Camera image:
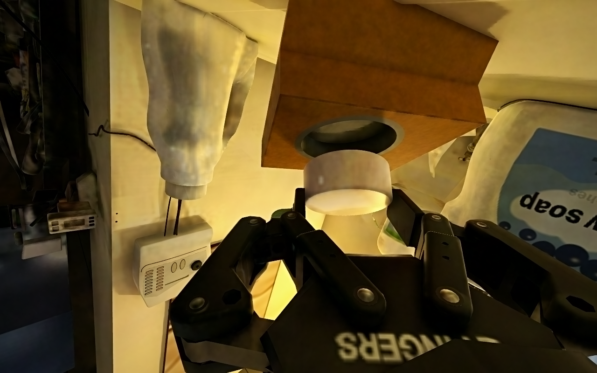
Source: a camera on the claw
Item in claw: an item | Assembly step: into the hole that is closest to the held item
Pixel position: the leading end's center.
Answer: (344, 170)
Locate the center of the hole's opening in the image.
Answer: (347, 144)
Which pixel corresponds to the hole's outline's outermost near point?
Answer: (346, 120)
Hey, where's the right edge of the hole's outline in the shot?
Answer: (396, 139)
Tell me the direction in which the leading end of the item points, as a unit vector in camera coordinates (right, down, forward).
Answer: [0.02, -0.92, 0.39]
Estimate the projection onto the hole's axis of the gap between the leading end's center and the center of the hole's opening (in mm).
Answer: 15.5
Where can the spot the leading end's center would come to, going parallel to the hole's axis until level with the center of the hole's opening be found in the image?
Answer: (343, 151)
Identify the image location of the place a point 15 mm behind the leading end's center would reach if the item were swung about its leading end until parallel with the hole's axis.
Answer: (346, 190)
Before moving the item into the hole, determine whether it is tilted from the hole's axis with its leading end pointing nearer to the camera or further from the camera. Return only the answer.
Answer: further
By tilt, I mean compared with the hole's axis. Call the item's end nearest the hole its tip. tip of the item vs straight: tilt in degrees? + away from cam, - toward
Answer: +8.4°
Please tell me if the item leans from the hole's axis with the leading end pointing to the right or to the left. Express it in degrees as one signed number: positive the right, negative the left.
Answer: +0.3
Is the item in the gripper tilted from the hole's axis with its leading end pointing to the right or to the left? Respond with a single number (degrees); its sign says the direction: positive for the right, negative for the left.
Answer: +0.3
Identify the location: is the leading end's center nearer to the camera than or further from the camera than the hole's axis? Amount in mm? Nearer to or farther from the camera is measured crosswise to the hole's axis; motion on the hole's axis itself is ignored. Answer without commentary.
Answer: 12.1 mm further
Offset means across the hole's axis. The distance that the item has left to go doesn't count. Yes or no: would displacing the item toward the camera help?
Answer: Yes
